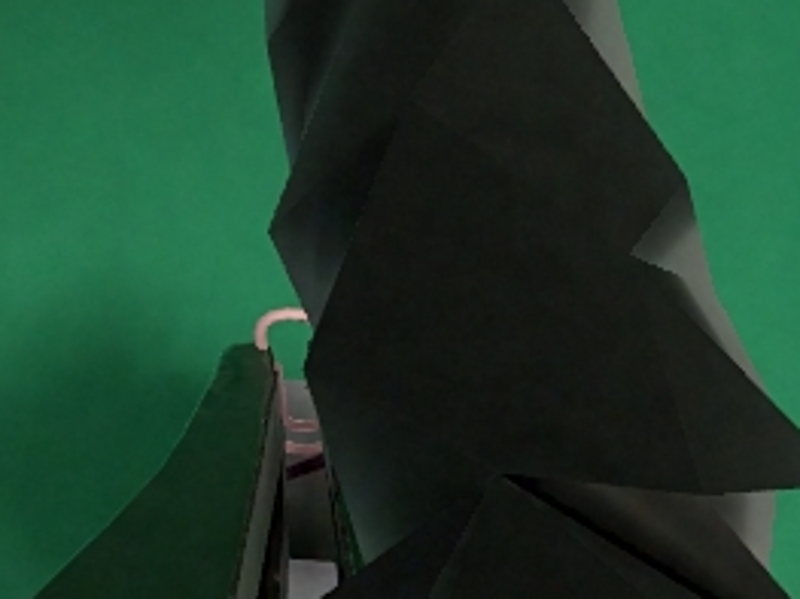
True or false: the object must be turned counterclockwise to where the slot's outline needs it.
True
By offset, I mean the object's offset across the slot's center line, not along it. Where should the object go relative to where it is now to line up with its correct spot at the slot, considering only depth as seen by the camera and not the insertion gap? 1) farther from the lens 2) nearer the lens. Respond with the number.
2
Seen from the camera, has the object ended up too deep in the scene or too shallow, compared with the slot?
Too deep
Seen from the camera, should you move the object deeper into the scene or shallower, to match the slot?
Shallower
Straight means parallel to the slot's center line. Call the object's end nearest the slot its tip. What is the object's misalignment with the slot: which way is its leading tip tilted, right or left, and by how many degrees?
Left, 8 degrees
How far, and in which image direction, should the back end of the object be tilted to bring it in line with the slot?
8° to the left
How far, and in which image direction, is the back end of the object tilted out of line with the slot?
8° to the right
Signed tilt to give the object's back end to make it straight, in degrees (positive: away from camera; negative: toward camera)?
+16°
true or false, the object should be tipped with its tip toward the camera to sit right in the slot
true
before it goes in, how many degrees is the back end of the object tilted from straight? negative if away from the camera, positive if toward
+16°
